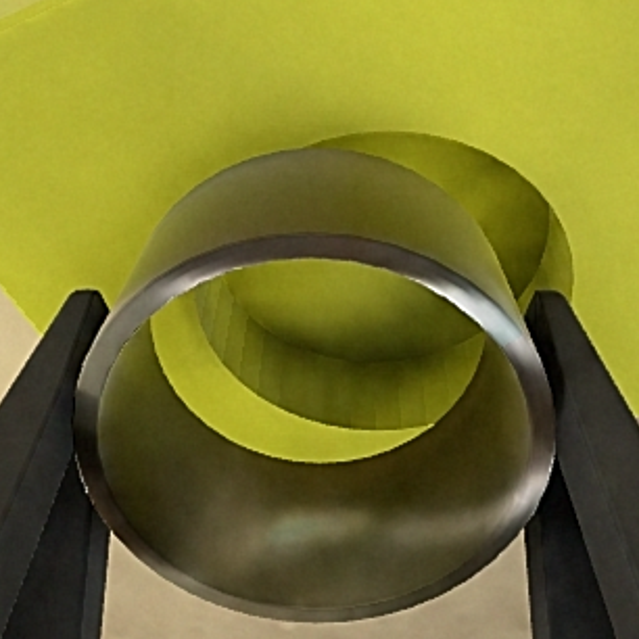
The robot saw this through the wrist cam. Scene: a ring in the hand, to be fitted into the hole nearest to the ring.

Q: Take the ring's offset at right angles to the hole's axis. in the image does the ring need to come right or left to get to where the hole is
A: right
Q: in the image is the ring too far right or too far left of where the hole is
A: too far left
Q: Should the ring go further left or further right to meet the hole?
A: right
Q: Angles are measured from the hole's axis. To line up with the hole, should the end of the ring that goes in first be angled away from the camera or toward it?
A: toward
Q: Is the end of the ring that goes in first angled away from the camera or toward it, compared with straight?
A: away
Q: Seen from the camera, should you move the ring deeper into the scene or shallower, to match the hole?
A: Deeper
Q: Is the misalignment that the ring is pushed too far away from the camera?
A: No
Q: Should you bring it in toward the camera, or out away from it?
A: Out away from it
